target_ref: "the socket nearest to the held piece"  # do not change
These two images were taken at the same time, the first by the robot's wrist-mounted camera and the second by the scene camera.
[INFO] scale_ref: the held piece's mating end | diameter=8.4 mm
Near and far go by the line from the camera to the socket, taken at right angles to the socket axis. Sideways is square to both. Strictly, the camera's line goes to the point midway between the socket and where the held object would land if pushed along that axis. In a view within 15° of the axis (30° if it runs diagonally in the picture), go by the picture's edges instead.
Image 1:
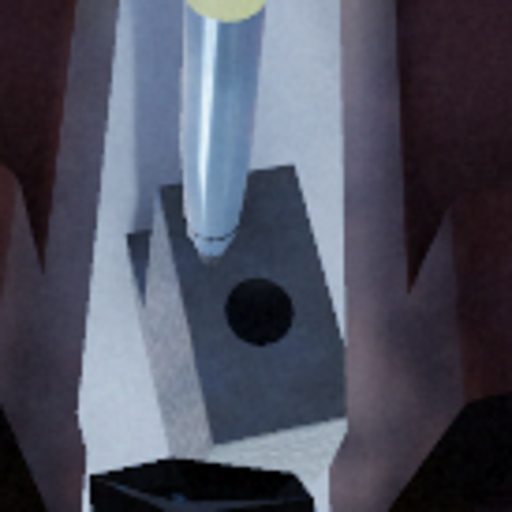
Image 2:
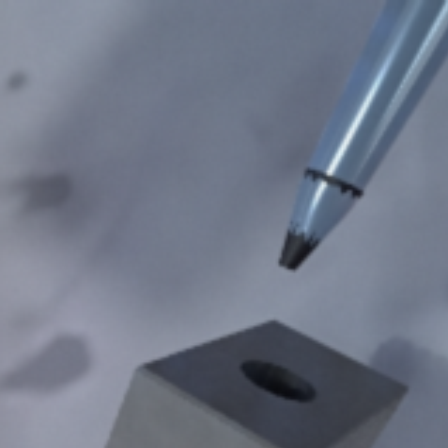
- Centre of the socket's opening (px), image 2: (278, 380)

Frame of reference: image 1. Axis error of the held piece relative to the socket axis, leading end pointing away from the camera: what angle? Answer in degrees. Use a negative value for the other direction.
-9.8

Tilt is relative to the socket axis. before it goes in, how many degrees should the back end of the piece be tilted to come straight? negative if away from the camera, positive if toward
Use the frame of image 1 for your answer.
+9.8°

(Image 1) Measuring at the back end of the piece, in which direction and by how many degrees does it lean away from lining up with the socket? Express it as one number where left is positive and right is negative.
+5.7°

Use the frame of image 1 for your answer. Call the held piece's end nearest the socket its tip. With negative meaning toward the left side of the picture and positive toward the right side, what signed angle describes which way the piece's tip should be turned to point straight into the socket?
-5.7°
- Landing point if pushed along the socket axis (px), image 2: (248, 347)
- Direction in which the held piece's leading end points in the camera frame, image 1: [-0.04, 0.68, 0.74]
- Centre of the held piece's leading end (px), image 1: (210, 259)
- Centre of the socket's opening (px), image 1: (259, 311)
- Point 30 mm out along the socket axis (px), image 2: (421, 108)
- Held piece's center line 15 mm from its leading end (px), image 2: (357, 138)
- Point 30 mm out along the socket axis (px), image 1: (288, 229)
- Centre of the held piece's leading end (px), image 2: (286, 268)

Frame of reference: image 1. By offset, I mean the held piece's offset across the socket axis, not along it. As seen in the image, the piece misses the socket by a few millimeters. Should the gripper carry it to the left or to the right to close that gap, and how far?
To the right, 8.5 mm

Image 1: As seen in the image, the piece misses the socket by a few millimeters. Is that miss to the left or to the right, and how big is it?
To the left, 8.5 mm
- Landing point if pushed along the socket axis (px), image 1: (204, 286)
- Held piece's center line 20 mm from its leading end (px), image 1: (215, 170)
